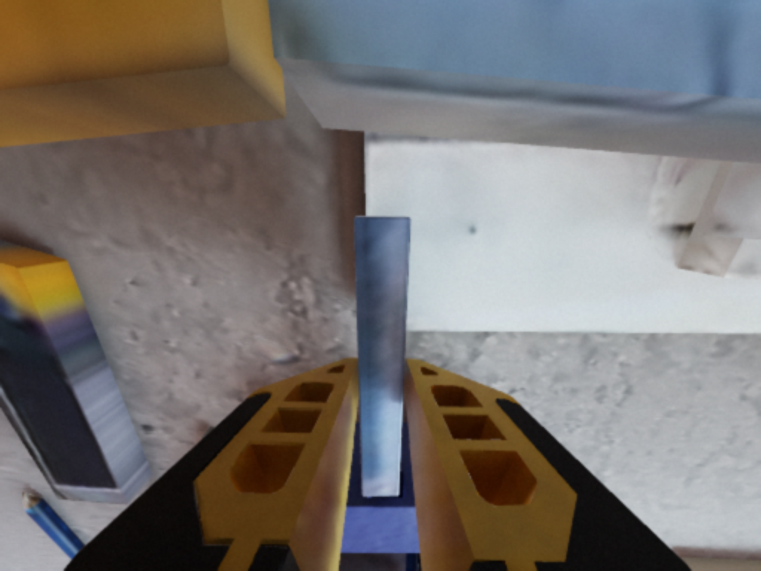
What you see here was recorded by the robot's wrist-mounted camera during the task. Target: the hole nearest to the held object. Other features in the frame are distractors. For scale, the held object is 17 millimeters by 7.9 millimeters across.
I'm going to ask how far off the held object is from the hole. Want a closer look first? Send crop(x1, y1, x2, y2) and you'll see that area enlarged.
crop(270, 361, 480, 571)
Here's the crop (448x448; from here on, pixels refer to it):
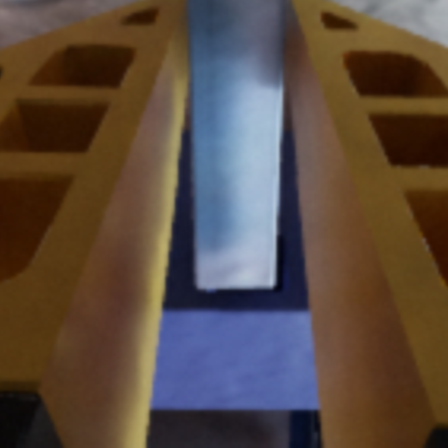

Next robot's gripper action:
Shift the held object 2 mm to the right and 8 mm further from the camera. Then push it straight in.

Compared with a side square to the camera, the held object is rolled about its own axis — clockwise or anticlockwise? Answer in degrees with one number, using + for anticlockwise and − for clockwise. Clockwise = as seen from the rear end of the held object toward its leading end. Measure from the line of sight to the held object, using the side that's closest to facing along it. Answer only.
1.4

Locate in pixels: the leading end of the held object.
[234, 268]

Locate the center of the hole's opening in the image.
[243, 262]

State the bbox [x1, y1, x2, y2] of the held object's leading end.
[195, 248, 275, 290]

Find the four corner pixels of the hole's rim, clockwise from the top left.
[202, 235], [284, 236], [289, 291], [199, 290]

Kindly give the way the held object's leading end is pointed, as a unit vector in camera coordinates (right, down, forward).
[0.00, 0.95, 0.31]

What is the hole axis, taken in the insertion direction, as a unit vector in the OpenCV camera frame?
[0.00, 0.95, 0.31]

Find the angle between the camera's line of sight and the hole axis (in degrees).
30.9 degrees

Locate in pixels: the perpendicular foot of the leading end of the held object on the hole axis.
[244, 230]

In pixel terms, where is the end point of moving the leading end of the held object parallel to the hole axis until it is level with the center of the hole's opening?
[234, 301]

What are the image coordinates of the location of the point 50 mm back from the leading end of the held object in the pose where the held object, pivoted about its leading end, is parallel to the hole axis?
[234, 89]
